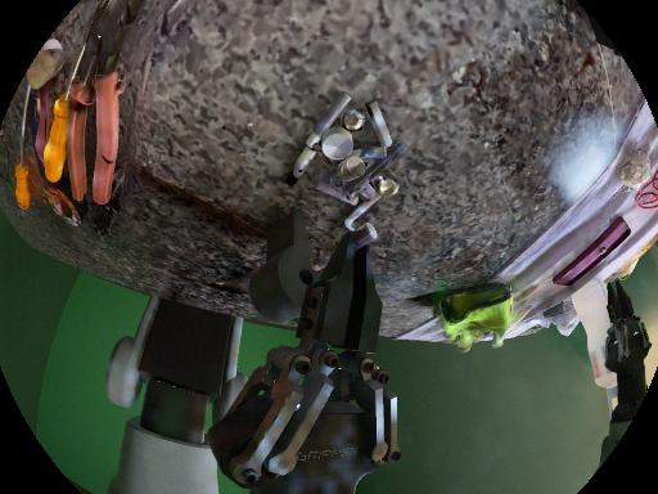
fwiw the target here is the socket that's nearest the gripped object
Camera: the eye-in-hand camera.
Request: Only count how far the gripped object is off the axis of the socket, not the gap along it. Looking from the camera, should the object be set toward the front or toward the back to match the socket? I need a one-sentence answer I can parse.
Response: It should be set toward the back.
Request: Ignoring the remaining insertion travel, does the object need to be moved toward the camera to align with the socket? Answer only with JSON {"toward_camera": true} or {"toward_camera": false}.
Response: {"toward_camera": false}
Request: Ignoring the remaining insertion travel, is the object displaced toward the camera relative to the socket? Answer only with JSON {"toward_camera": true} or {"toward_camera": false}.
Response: {"toward_camera": true}
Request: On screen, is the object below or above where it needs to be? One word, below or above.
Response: above
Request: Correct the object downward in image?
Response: Yes
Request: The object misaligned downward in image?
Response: No
